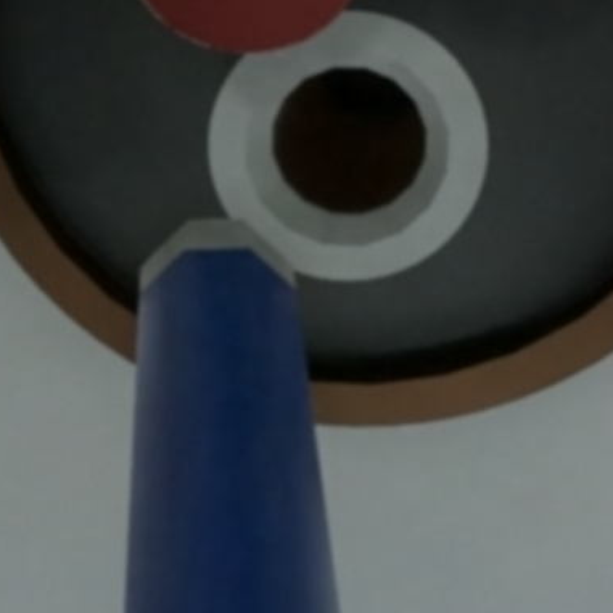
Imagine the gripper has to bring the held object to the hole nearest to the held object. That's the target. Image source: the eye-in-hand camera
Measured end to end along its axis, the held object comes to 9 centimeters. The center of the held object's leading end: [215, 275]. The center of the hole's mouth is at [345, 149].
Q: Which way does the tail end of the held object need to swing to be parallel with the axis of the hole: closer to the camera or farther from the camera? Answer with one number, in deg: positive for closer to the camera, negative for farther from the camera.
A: 1
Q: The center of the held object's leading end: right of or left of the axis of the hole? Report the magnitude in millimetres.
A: left, 5 mm
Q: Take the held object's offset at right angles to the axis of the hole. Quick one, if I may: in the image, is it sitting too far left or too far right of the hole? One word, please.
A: left
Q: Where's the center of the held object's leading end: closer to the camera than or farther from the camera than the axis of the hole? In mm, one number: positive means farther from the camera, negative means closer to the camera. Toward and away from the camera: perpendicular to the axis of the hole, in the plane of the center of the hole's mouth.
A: 4
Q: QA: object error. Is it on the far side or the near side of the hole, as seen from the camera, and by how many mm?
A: Far side, 4 mm
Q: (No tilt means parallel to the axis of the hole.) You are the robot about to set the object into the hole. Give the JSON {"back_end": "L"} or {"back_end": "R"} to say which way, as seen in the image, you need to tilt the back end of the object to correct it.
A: {"back_end": "L"}
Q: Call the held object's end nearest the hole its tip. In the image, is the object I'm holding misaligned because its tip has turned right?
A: No
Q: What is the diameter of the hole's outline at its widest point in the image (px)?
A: 191 px
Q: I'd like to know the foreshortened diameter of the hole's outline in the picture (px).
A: 183 px
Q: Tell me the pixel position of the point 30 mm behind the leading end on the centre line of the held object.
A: [225, 503]
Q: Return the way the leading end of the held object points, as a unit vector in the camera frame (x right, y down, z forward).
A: [0.07, -0.47, 0.88]
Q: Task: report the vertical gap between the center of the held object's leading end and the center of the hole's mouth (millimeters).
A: 25 mm
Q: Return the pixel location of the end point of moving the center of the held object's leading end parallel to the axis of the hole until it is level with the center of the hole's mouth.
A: [266, 174]
